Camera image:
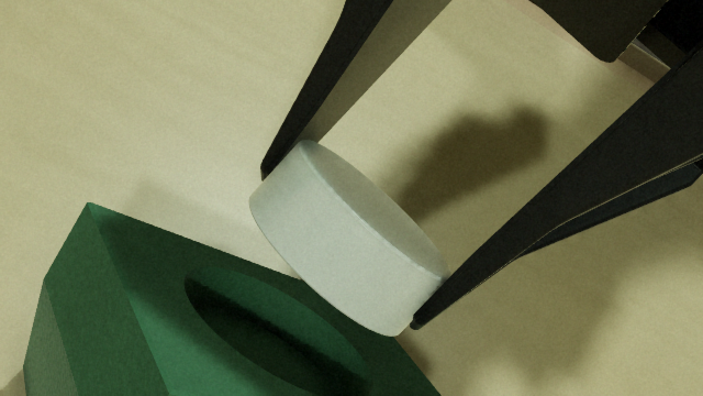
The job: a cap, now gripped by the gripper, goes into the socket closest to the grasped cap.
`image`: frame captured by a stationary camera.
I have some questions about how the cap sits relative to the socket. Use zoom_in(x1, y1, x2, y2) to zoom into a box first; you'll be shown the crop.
zoom_in(160, 46, 510, 396)
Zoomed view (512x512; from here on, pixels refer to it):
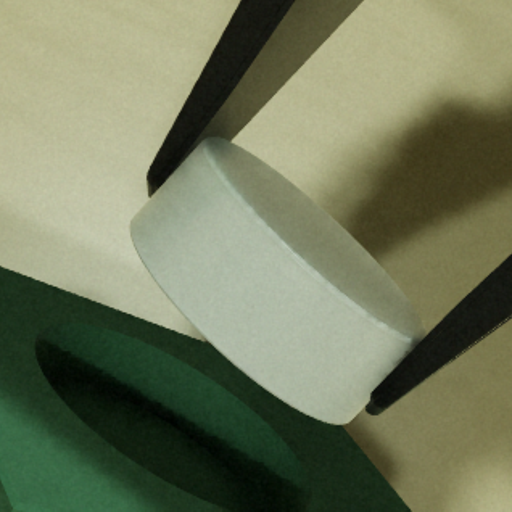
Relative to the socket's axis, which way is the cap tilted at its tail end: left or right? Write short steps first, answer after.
Leading end at (242, 317)
10 mm back along its center line: (287, 269)
If it were straight, that would be at (277, 262)
The difference has a component of 11.8 px right
At about 6.76 px/mm, that's 11.8 / 6.76 = 1.7 mm
Its tail end leans asin(1.7 / 10) = 10° that way, so its leading end points left
Final answer: Right
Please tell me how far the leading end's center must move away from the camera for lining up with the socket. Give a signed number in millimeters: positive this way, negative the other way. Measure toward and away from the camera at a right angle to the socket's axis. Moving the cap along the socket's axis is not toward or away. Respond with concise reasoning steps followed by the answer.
Leading end at (242, 317), socket at (176, 415)
Gap along the axis ≈ 15.2 mm
Pushed straight in, it lands at (190, 399)
Its miss has a component of 20.6 px farther from the camera
Scale that way ≈ 2.27 px/mm
Offset = 20.6 / 2.27 = 9.1 mm
Final answer: -9.1
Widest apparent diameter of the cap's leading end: 298 px
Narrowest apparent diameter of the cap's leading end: 75 px
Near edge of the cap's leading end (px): (220, 353)
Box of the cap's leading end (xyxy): [128, 215, 352, 425]
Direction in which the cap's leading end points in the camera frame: [-0.66, 0.73, 0.18]
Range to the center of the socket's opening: 19.7 cm
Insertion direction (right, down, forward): [-0.52, 0.83, 0.18]
